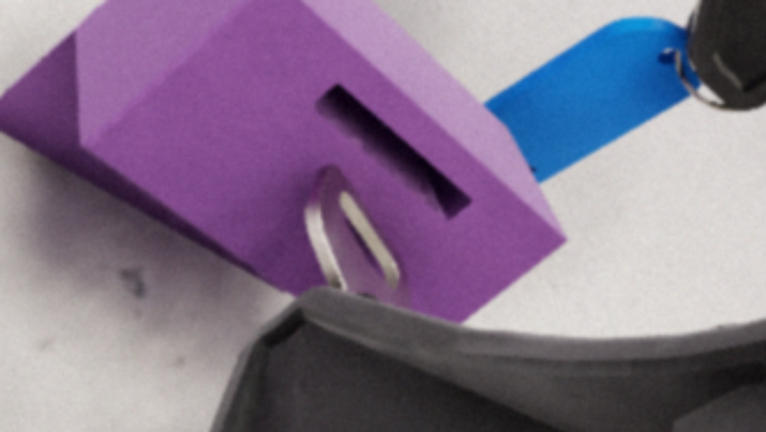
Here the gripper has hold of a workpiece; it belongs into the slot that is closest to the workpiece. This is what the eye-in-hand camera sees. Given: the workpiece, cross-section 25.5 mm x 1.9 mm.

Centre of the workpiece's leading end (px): (364,215)
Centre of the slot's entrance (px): (395,155)
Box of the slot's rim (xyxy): [310, 82, 473, 221]
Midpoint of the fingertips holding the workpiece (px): (398,336)
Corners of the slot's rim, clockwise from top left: (310,106), (337,82), (473,200), (447,221)
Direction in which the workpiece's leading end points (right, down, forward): [0.02, -0.56, 0.83]
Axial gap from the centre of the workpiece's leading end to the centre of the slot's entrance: 1.3 mm
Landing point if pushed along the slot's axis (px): (362,209)
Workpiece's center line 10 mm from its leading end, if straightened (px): (382,265)
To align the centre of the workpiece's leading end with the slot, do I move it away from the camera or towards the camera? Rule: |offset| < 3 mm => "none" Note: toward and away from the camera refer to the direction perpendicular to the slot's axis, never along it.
Towards
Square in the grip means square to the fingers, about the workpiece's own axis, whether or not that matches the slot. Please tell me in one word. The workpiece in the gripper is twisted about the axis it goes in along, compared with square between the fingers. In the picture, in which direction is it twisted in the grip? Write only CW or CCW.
CW
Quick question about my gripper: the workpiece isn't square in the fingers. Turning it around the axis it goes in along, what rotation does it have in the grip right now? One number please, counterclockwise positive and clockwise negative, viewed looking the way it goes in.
-15°
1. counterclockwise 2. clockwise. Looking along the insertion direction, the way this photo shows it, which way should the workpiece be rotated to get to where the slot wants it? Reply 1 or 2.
1
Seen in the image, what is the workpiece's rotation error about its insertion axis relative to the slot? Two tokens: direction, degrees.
clockwise 12
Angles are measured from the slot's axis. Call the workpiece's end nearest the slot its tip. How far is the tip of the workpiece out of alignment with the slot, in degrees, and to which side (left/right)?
13 degrees, right
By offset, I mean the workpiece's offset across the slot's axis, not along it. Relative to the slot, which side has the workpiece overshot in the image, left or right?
Left
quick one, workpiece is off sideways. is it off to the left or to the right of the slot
to the left
